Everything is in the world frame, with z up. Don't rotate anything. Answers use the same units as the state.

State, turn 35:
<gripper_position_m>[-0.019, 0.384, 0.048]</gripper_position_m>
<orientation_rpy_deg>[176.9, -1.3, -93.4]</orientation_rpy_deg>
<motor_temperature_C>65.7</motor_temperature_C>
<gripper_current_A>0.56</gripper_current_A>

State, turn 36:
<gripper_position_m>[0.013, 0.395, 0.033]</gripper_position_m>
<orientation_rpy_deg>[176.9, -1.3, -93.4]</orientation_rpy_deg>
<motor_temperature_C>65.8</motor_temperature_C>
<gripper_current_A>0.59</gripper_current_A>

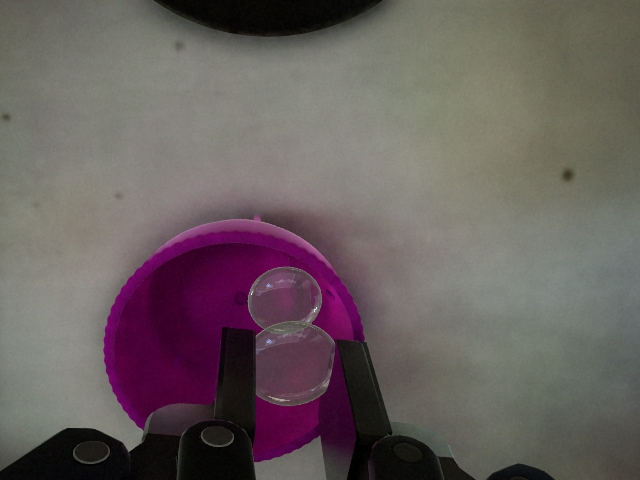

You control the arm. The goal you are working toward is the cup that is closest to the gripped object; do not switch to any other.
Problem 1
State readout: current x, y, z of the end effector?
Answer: [0.013, 0.395, 0.033]
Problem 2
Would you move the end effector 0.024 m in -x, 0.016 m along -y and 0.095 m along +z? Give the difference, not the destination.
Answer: [-0.024, -0.016, 0.095]
